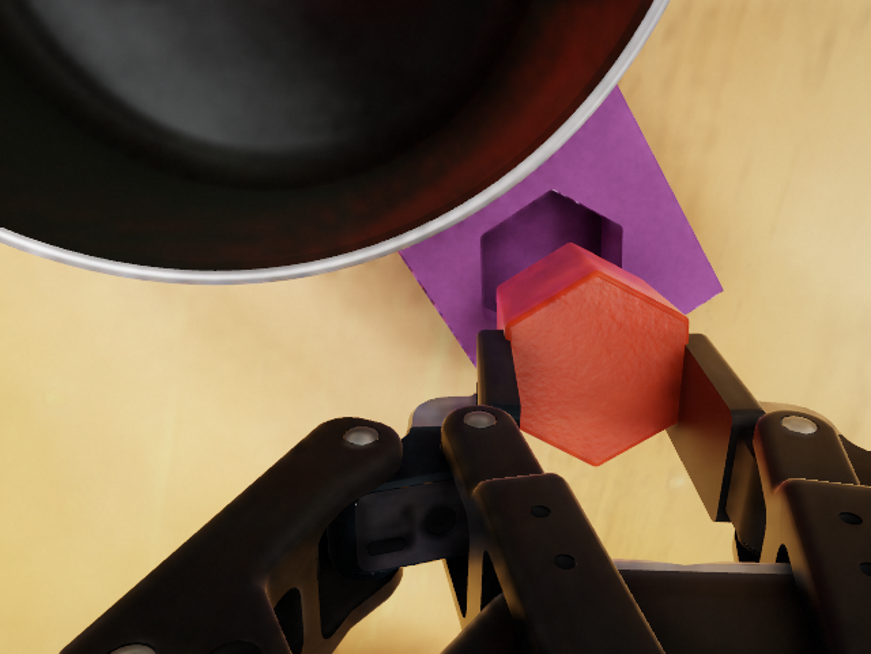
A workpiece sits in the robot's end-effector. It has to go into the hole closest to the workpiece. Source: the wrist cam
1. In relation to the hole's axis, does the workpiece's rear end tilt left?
yes
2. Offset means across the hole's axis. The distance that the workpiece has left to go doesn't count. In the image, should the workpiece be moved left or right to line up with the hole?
Left
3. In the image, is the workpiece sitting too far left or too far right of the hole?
Right
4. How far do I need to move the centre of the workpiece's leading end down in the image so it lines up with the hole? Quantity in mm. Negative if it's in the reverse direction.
-11.1
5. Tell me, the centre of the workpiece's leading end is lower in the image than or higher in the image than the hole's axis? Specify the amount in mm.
lower, 11.1 mm
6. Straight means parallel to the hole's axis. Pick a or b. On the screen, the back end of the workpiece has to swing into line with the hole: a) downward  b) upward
a
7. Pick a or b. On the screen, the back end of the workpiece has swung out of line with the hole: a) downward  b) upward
b
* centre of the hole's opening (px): (552, 272)
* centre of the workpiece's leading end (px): (569, 324)
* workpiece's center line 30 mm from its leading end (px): (589, 359)
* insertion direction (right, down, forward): [-0.12, -0.30, 0.95]
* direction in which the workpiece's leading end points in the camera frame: [0.03, -0.25, 0.97]
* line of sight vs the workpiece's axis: 17°
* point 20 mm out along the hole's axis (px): (575, 291)
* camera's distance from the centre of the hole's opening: 20.2 cm
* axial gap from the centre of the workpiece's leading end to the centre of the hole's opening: 10.3 mm
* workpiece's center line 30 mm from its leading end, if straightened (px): (610, 364)
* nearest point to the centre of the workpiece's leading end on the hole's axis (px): (563, 281)
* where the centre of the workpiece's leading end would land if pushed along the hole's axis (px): (558, 312)
